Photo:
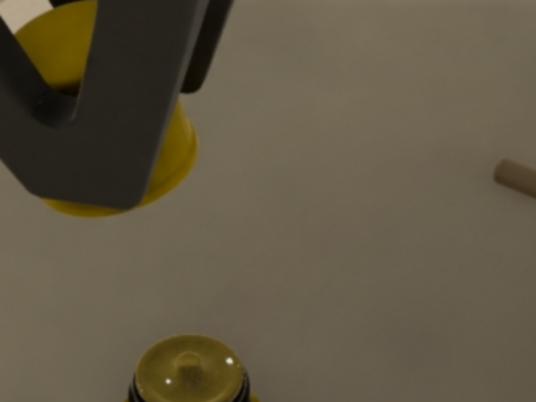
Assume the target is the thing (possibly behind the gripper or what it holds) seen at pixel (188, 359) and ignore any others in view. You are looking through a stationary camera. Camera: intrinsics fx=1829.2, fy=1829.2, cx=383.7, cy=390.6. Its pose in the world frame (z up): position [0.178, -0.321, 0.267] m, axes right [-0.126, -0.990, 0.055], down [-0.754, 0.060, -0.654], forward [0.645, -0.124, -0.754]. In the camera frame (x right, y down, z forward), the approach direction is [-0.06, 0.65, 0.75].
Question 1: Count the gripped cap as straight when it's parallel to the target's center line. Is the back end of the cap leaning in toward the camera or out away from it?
away
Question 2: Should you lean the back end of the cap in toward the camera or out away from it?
toward
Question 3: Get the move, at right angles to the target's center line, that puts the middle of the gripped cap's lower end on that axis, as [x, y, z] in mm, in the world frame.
[-1.5, -8.2, 0.0]
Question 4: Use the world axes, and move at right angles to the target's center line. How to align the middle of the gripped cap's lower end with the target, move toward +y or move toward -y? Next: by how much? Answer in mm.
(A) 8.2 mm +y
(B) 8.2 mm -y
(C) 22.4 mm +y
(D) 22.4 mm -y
B
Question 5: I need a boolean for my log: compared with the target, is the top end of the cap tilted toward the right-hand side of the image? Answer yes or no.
no
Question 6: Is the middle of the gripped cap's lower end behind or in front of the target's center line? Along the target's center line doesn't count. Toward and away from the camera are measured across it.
behind
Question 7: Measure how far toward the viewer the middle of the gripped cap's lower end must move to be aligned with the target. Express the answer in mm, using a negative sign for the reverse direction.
1.4
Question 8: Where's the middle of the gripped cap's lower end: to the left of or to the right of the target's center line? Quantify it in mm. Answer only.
left, 8.2 mm
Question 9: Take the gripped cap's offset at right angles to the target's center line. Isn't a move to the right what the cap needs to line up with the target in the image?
Yes
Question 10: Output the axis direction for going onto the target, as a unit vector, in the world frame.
[0.00, 0.00, -1.00]
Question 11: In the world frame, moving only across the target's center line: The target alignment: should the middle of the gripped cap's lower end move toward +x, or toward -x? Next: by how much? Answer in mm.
-x, 1.5 mm
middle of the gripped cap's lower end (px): (116, 163)
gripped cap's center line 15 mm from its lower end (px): (83, 67)
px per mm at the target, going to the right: 7.0
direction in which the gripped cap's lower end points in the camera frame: [0.18, 0.70, 0.69]
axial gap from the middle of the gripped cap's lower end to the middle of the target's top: 37.0 mm
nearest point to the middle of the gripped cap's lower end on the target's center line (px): (181, 168)
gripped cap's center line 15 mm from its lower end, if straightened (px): (110, 71)
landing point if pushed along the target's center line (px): (131, 355)
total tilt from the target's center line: 14 deg
